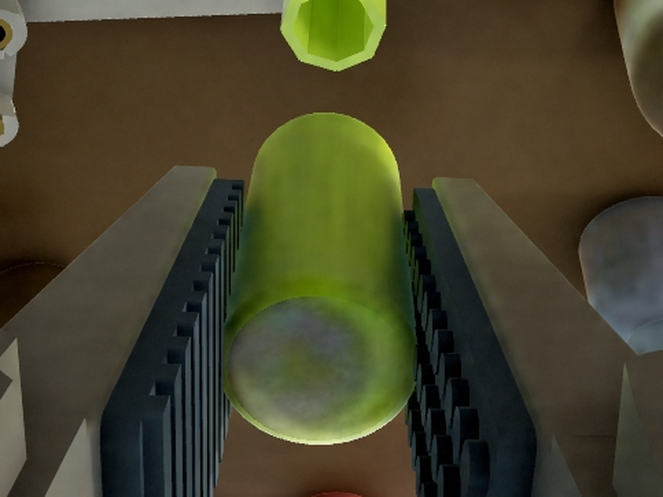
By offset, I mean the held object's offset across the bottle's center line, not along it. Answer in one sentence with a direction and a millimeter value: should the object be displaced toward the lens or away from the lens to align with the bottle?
It should be displaced 6.1 mm toward the lens.
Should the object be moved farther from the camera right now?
No
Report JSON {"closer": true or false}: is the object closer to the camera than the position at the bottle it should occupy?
{"closer": false}
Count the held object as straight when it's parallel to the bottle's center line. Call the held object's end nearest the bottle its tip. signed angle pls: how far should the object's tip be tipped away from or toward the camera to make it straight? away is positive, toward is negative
-16.5°
